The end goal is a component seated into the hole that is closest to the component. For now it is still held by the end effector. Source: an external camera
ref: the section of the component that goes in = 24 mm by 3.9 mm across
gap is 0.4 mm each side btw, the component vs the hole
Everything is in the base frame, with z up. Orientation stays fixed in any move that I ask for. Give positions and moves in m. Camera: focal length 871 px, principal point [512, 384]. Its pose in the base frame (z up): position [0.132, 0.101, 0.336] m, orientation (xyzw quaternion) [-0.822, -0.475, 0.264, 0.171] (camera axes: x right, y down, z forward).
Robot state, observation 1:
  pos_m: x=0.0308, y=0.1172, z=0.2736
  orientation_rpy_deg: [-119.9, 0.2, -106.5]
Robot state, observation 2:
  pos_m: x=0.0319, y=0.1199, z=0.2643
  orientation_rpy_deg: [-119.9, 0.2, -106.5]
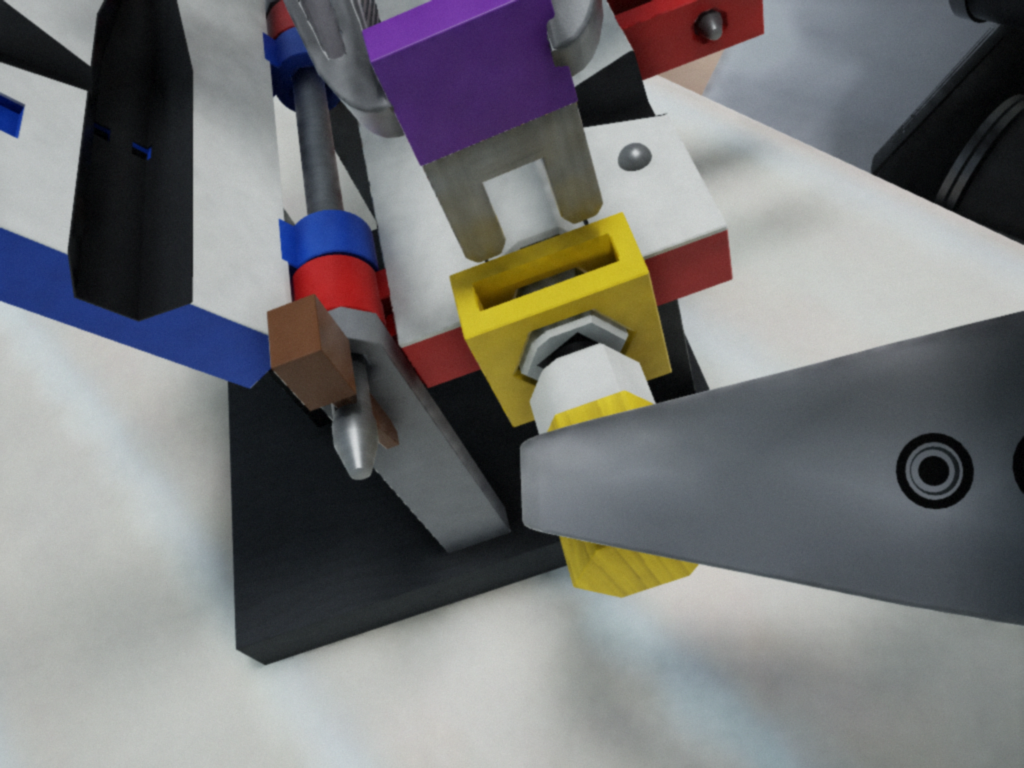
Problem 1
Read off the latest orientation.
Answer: [-119.9, 0.2, -106.5]
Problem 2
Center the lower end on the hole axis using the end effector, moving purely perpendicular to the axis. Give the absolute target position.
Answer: x=0.0353, y=0.1184, z=0.2643
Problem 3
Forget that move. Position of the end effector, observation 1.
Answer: x=0.0308, y=0.1172, z=0.2736
